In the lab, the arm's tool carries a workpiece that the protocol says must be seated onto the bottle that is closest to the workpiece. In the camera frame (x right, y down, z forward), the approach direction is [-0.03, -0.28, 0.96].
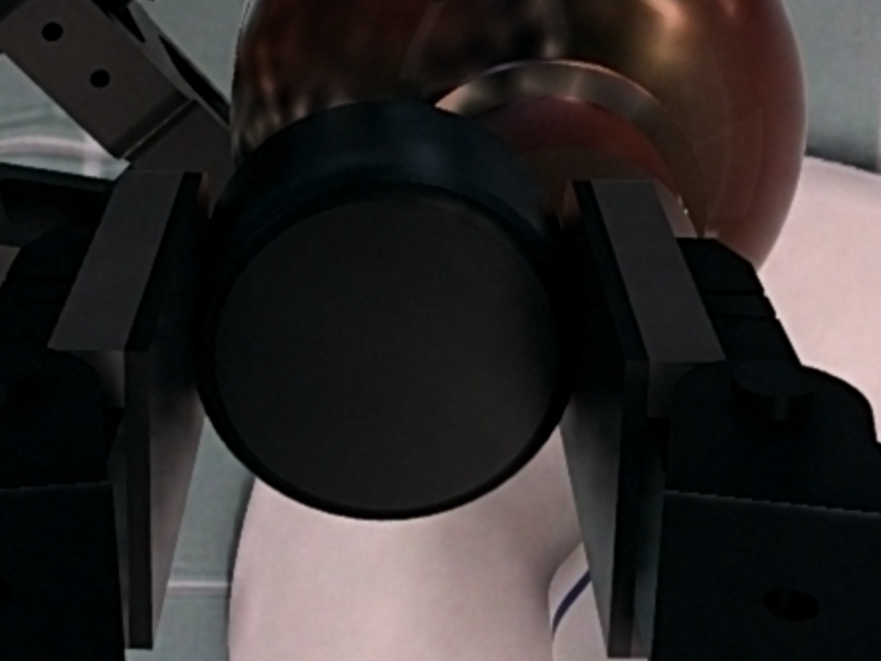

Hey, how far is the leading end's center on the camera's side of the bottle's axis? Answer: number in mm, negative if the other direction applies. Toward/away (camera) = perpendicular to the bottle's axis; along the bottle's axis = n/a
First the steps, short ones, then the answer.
Leading end at [384, 268], bottle at [560, 281]
Gap along the axis ≈ 4.0 mm
Pushed straight on, it lands at [383, 250]
Its miss has a component of 60.0 px towards the camera
Scale that way ≈ 10.6 px/mm
Offset = 60.0 / 10.6 = 5.7 mm
=> 5.7
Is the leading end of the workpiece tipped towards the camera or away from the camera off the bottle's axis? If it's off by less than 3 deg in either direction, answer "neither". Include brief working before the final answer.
If it were straight, the workpiece would be seen about 23° from end-on
It's seen about 25° from end-on
Its tail end leans 25 - 23 = 2° away from the camera, so its leading end points towards the camera
=> neither
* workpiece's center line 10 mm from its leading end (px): [385, 321]
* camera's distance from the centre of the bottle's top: 16.7 cm
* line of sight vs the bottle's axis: 25 deg
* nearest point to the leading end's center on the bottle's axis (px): [566, 301]
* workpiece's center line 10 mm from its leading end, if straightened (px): [386, 318]
